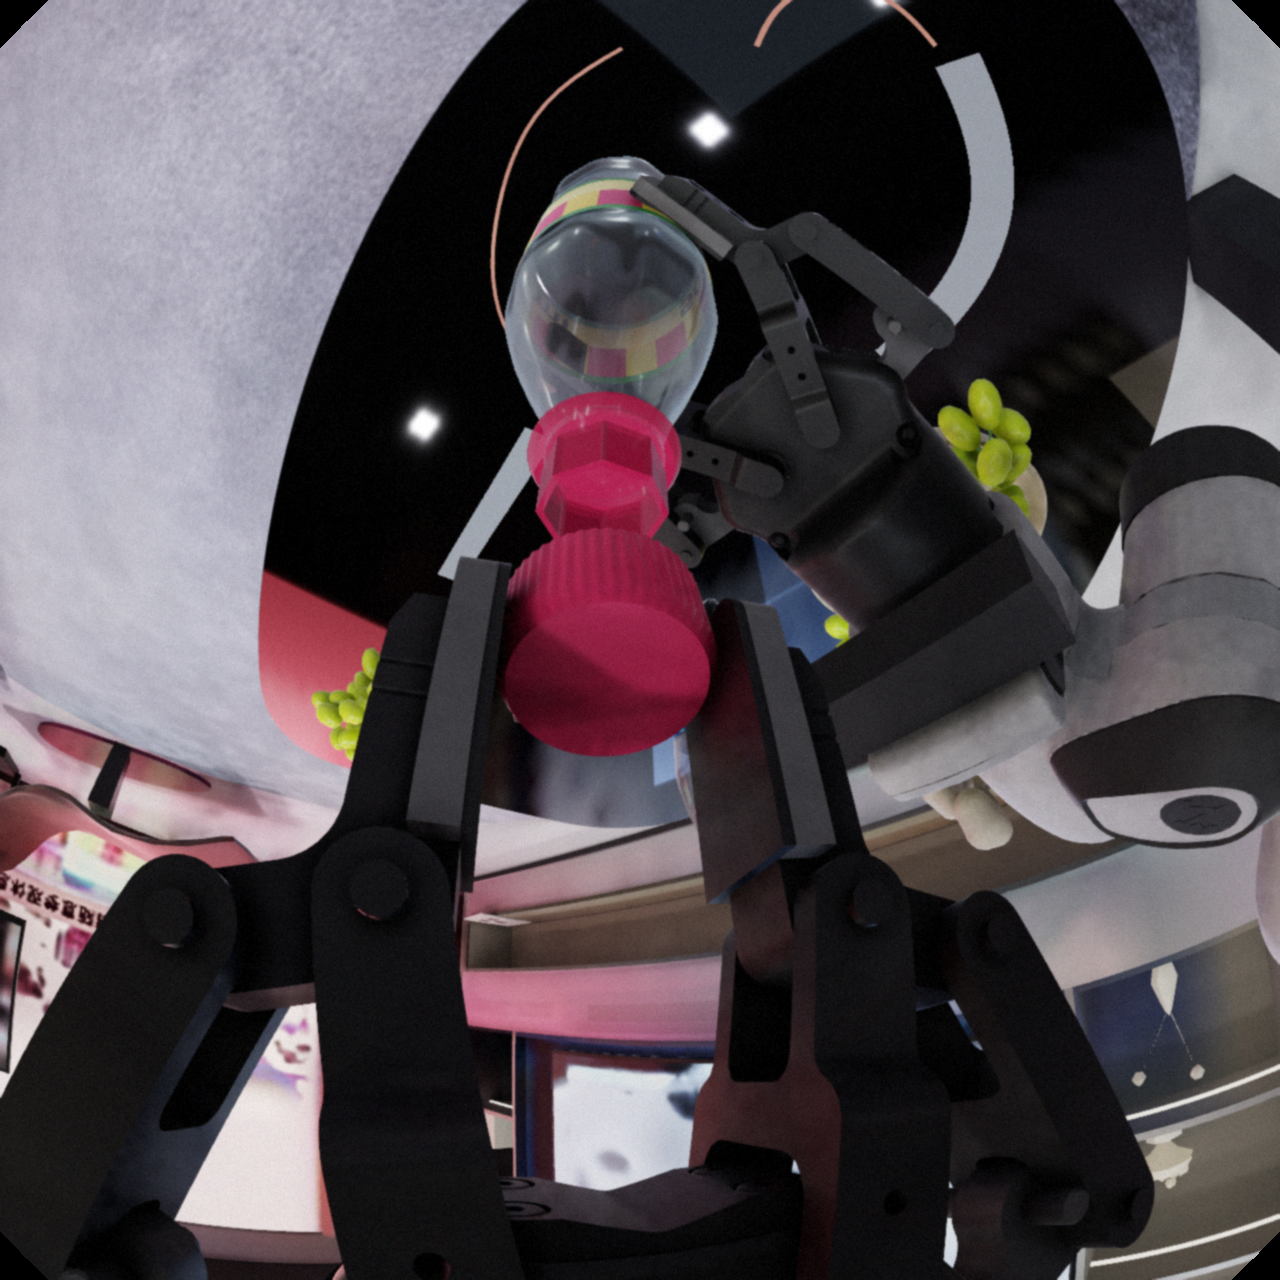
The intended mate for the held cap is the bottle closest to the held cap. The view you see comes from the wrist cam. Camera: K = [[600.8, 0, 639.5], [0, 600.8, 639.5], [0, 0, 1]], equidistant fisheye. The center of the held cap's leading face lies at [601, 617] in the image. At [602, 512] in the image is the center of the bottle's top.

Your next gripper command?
Tilt the held cap's back end 3° left and 17° away from the camera, pivoting on its leading end. Move the held cap 4.7 mm away from the camera. Then guide it straight on.
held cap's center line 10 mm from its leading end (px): [605, 658]
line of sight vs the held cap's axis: 36°
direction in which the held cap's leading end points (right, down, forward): [-0.10, -0.61, 0.79]
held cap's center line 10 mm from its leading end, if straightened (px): [600, 673]
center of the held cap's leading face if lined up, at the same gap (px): [599, 634]
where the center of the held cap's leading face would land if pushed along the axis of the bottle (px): [604, 493]
